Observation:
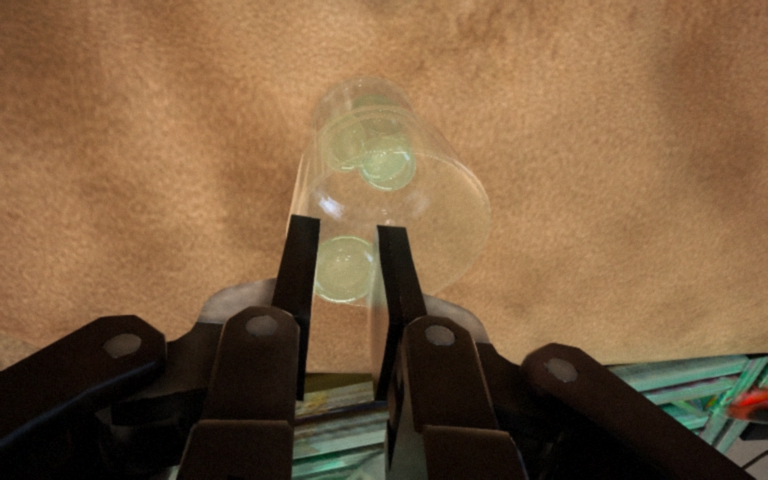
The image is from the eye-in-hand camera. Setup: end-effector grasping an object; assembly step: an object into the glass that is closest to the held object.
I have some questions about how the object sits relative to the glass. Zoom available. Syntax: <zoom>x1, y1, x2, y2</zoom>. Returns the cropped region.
<zoom>120, 0, 580, 460</zoom>
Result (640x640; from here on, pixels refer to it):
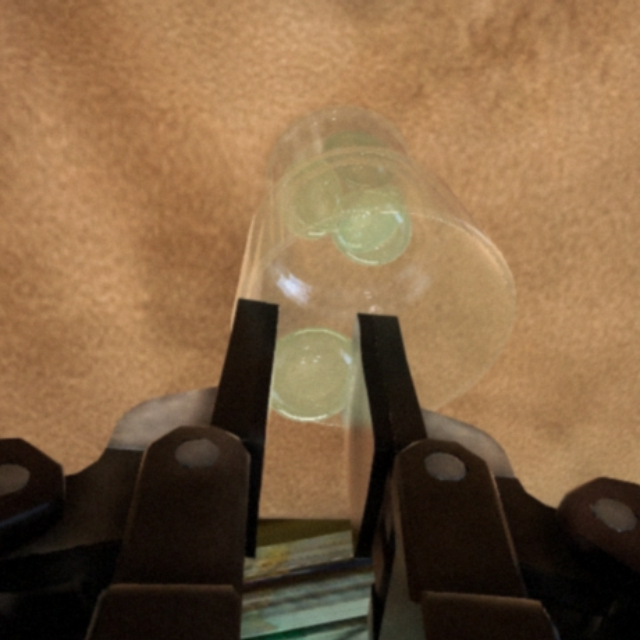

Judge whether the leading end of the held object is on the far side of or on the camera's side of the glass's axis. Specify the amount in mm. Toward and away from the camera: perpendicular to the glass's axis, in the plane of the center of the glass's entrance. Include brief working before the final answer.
Leading end at (310,364), glass at (376,331)
Gap along the axis ≈ 3.0 mm
Pushed straight in, it lands at (309,353)
Its miss has a component of 10.6 px away from the camera
Scale that way ≈ 4.13 px/mm
Offset = 10.6 / 4.13 = 2.6 mm
Answer: Far side, 2.6 mm

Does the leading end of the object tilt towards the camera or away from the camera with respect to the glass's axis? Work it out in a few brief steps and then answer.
Leading end at (310,364)
10 mm back along its center line: (313,396)
If it were straight, that would be at (315,405)
The difference has a component of 7.8 px towards the camera
At about 4.17 px/mm, that's 7.8 / 4.17 = 1.9 mm
Its rear end leans asin(1.9 / 10) = 11° that way, so its leading end points away from the camera
Answer: Away

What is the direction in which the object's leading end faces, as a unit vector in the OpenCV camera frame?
[-0.12, -0.50, 0.86]

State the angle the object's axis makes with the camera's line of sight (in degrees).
32 degrees
